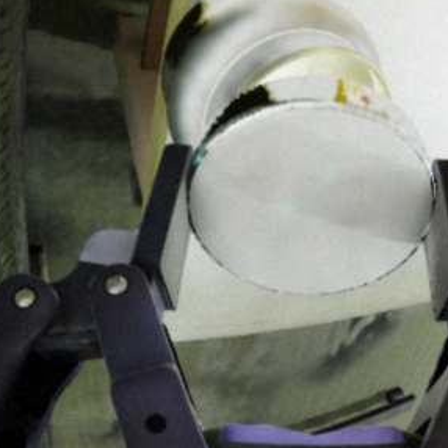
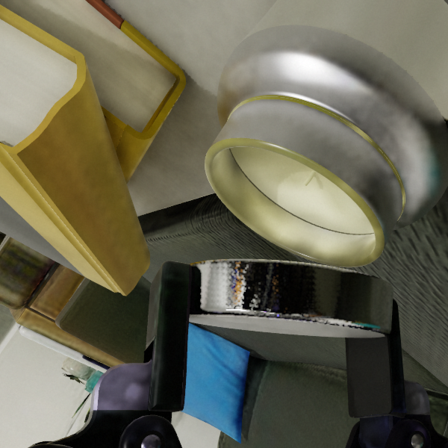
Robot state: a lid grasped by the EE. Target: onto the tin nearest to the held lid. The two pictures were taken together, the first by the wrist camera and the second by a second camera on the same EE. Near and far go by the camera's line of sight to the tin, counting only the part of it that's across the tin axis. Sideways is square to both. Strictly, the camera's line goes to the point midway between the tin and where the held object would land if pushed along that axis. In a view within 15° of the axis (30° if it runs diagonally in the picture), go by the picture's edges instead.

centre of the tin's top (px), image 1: [313, 141]
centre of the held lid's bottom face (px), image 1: [310, 182]
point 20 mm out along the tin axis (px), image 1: [343, 176]
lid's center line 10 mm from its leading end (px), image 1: [311, 206]
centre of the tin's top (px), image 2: [290, 214]
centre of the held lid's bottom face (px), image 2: [285, 283]
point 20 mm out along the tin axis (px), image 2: [259, 268]
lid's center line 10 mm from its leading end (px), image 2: [283, 316]
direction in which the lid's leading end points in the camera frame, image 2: [0.08, -0.99, 0.13]
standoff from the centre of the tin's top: 19.4 mm
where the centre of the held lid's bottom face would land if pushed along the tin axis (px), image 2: [313, 232]
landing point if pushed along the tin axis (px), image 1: [284, 146]
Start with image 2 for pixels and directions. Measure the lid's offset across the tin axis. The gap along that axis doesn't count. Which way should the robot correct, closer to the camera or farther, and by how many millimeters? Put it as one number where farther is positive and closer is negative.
-2.9 mm
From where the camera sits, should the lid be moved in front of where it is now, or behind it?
in front
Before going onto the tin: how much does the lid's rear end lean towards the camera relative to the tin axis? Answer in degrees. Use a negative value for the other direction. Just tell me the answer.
-5
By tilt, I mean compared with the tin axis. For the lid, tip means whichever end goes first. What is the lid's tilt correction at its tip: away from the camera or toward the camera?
The tip needs 5° away from the camera.
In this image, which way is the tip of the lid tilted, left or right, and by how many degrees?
Left, 23 degrees
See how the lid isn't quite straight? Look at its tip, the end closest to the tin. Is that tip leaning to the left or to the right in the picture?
Left
